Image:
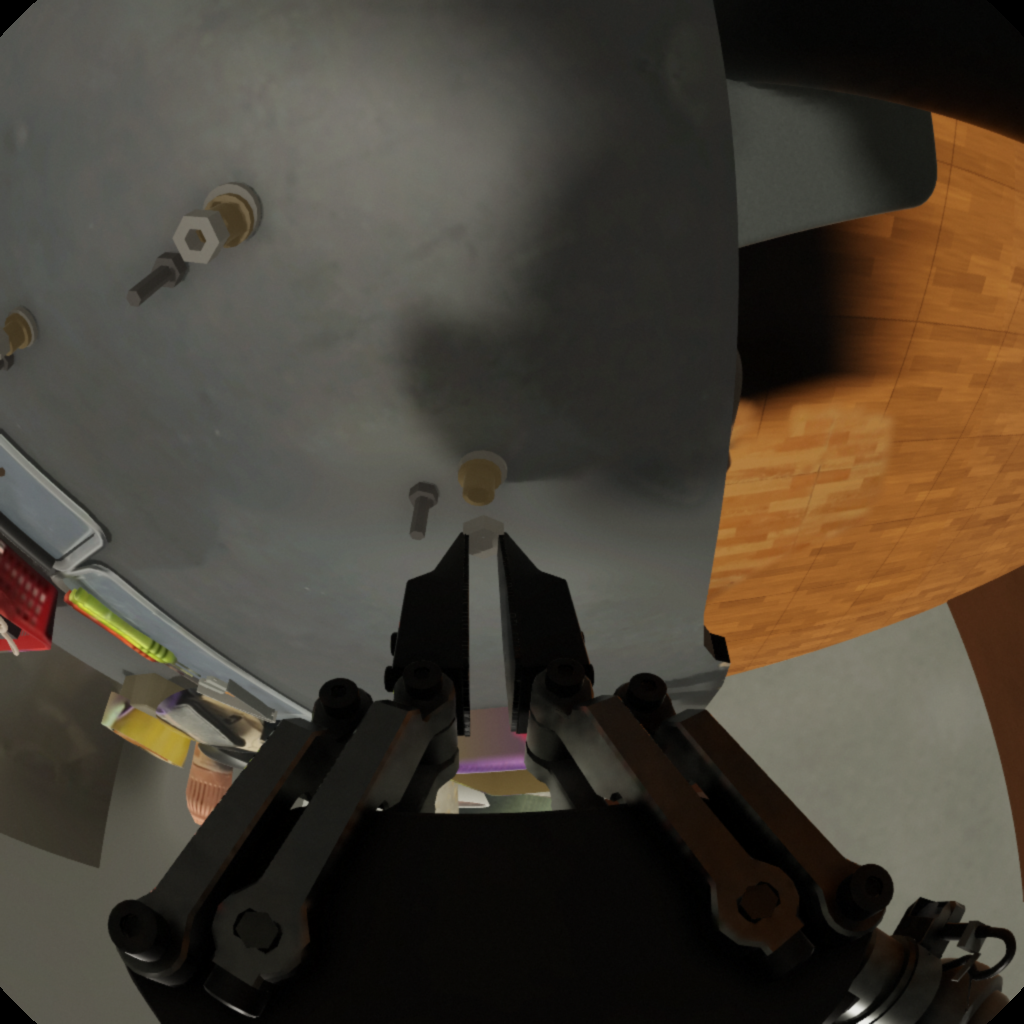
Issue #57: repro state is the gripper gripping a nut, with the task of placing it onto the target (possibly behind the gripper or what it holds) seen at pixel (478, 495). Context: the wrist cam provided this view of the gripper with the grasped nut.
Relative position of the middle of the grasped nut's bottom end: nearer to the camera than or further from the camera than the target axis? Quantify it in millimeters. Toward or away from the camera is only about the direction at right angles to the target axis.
Nearer, 1.8 mm
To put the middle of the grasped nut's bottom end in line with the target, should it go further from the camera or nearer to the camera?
Further
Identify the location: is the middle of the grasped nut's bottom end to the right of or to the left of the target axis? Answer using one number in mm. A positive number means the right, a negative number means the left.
2.0
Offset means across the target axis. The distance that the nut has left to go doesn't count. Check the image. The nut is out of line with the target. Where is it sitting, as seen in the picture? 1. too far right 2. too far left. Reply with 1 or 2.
1
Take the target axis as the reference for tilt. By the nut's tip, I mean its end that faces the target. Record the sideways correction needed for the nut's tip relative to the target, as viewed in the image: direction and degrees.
Right, 3°
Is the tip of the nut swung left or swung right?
It's swung left.
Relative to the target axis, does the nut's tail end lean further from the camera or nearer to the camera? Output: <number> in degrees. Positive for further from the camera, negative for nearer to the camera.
-4
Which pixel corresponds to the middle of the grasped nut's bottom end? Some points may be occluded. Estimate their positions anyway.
[483, 530]
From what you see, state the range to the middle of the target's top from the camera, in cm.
14.8 cm
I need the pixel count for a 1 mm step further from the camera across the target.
2.2
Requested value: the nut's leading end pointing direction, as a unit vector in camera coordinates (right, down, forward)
[-0.06, -0.71, 0.70]
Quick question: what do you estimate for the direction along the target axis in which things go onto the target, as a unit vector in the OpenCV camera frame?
[0.00, -0.76, 0.65]
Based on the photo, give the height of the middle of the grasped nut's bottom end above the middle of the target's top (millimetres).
15.2 mm
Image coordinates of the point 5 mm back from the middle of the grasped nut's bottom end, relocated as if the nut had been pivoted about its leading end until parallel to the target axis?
[482, 545]
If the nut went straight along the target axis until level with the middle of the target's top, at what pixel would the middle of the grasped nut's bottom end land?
[485, 491]
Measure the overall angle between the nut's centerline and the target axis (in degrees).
5 deg
